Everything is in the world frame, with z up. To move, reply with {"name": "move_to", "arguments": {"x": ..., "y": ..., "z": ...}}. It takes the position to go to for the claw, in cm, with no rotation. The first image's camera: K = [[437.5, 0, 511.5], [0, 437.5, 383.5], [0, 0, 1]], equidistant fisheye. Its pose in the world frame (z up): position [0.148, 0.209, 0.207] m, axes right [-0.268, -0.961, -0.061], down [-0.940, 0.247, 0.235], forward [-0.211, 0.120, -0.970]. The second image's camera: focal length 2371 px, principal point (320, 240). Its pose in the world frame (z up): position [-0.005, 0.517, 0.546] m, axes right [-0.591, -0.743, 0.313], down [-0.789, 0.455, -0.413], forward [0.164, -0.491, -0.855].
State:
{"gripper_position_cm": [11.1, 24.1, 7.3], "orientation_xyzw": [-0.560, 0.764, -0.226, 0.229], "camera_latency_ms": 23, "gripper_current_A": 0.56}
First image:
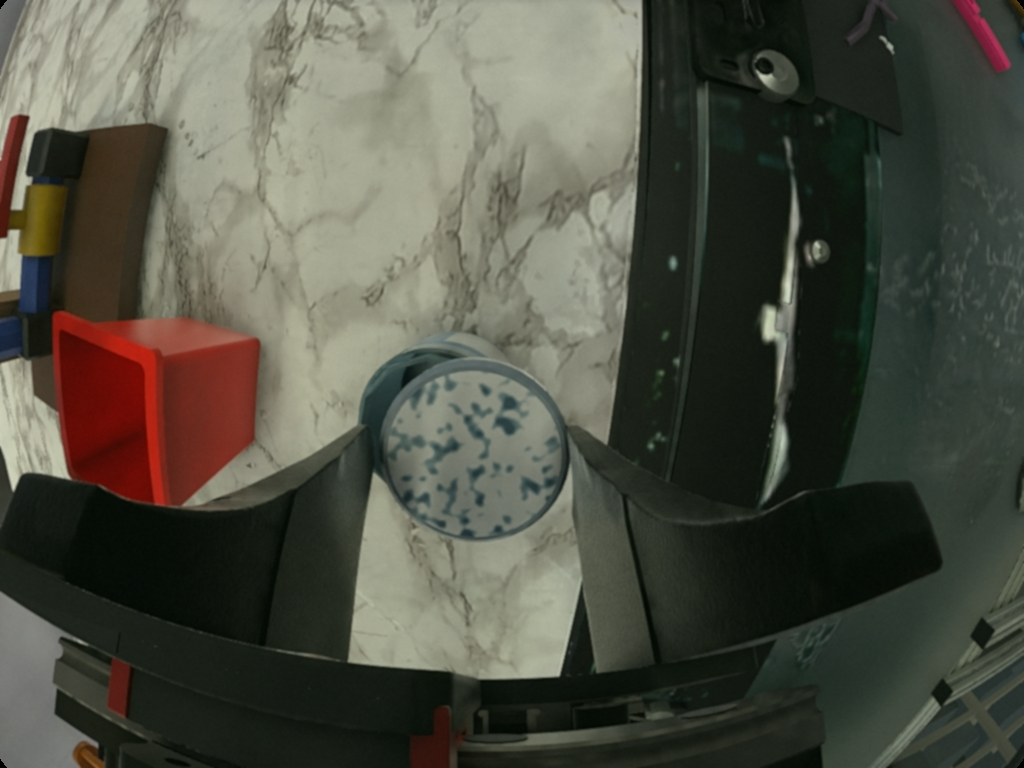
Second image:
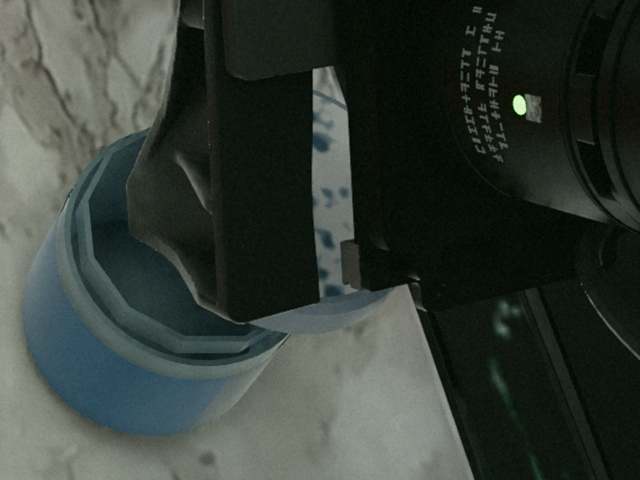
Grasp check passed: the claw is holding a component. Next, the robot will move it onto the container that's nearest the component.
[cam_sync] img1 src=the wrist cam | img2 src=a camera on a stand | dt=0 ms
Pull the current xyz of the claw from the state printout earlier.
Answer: [11.1, 24.1, 7.3]
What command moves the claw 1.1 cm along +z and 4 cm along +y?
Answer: {"name": "move_to", "arguments": {"x": 11.1, "y": 28.1, "z": 8.4}}
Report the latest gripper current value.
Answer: 0.56 A
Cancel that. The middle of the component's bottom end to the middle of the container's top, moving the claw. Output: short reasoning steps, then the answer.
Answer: Now at [11.1, 24.1, 7.3]
Move by [0.7, 1.6, -0.5]
x: 11.1 + 0.7 = 11.8
y: 24.1 + 1.6 = 25.7
z: 7.3 - 0.5 = 6.8
Answer: {"name": "move_to", "arguments": {"x": 11.8, "y": 25.7, "z": 6.8}}
